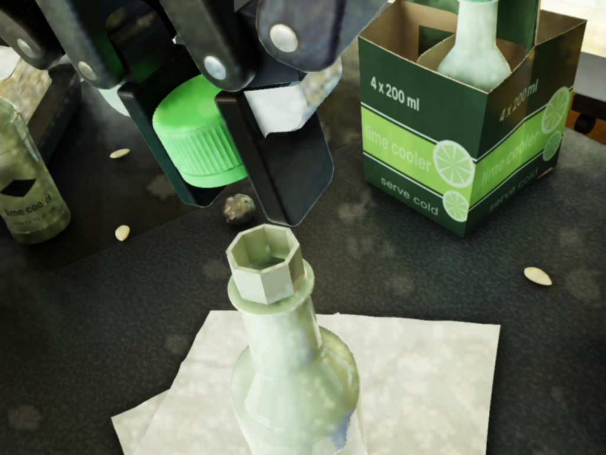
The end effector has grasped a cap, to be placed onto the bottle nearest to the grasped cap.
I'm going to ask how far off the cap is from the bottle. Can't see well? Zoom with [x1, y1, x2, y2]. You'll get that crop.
[130, 30, 450, 350]
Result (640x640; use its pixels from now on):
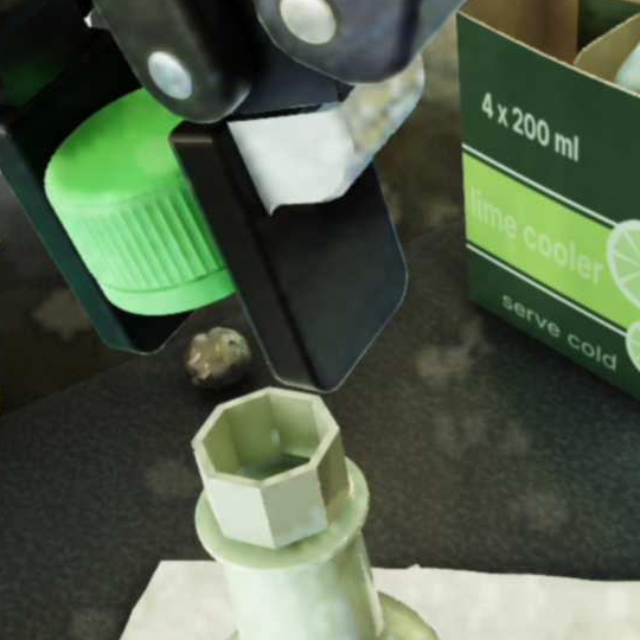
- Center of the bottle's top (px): (264, 435)
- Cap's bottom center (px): (201, 242)
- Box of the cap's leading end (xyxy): [102, 177, 303, 315]
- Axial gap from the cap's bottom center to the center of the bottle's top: 33.8 mm
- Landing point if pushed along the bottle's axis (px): (250, 445)
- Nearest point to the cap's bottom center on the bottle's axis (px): (217, 232)
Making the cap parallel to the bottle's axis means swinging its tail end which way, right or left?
Right
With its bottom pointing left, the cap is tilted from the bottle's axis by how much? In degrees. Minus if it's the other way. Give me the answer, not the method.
-11.5
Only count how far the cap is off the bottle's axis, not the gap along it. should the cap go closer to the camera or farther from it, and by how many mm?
farther from the camera, 1.5 mm
